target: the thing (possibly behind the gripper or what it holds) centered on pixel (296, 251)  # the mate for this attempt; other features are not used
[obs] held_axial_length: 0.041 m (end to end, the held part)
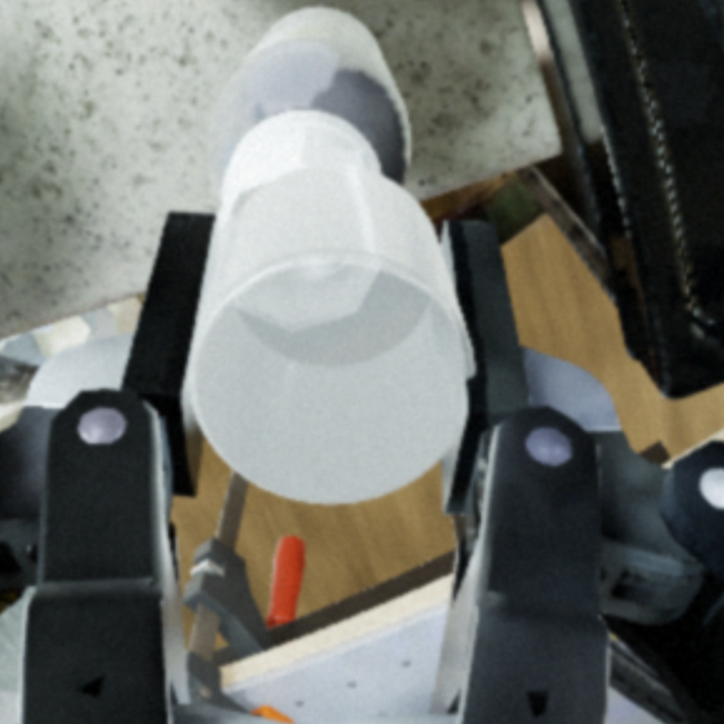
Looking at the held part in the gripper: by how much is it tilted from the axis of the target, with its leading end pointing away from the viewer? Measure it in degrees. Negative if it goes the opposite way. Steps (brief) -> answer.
Leading end at [331, 272]
30 mm back along its center line: [330, 350]
If it were straight, that would be at [329, 362]
The difference has a component of 11.5 px toward the viewer
At about 6.89 px/mm, that's 11.5 / 6.89 = 1.7 mm
Its tail end leans asin(1.7 / 30) = 3° that way, so its leading end points away from the viewer
Answer: +3

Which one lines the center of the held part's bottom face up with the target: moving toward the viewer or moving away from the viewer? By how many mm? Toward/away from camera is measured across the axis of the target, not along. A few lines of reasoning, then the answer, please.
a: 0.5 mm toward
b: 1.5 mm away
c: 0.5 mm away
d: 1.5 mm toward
Leading end at [331, 272], target at [296, 251]
Gap along the axis ≈ 4.4 mm
Pushed straight on, it lands at [331, 262]
Its miss has a component of 8.5 px away from the viewer
Scale that way ≈ 5.61 px/mm
Offset = 8.5 / 5.61 = 1.5 mm
Answer: d
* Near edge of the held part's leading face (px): [340, 164]
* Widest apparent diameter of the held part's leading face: 220 px
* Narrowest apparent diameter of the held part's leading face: 207 px
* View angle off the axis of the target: 21 deg
